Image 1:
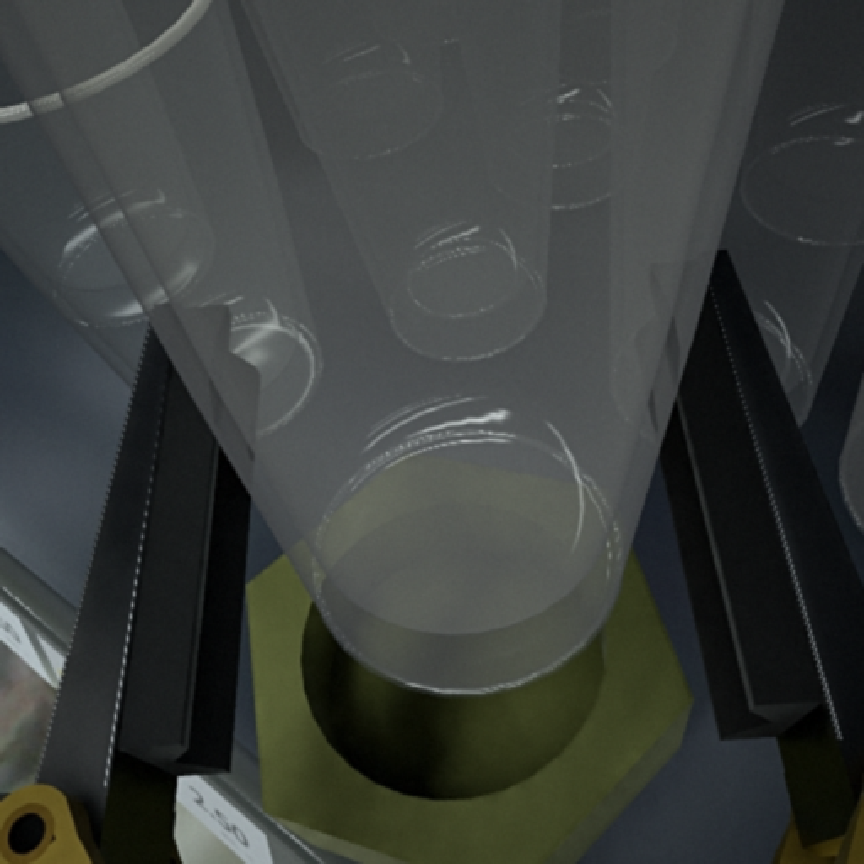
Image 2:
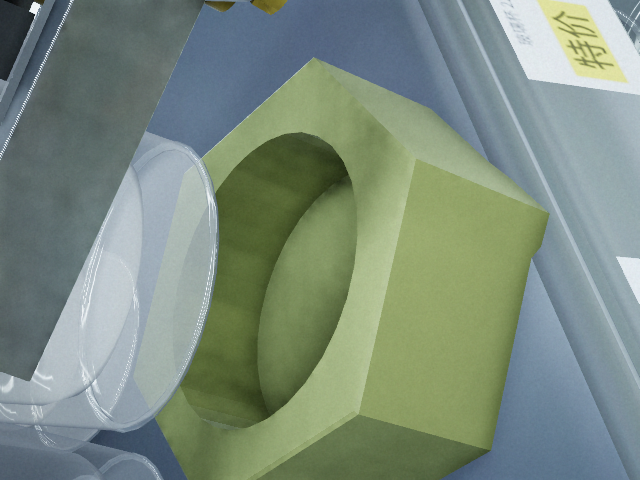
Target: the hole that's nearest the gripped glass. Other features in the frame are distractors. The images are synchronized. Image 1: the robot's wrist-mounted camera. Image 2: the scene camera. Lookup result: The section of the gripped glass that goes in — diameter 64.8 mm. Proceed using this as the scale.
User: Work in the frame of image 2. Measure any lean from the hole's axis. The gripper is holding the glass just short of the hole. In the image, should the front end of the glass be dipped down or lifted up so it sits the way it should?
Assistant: down
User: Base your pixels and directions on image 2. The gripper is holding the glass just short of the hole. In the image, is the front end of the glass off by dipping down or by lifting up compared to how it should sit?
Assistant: up
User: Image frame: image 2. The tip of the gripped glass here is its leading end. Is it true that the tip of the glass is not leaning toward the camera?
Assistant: No
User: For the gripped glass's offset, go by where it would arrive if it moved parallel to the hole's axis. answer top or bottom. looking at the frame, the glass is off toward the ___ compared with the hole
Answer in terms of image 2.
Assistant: bottom
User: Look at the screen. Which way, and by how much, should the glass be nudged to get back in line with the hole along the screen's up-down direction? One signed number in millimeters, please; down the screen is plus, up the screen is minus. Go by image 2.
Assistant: -9 mm
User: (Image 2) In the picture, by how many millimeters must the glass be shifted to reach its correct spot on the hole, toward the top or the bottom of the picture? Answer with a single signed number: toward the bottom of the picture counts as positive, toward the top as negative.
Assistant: -9 mm
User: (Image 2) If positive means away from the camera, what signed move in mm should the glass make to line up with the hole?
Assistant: -7 mm
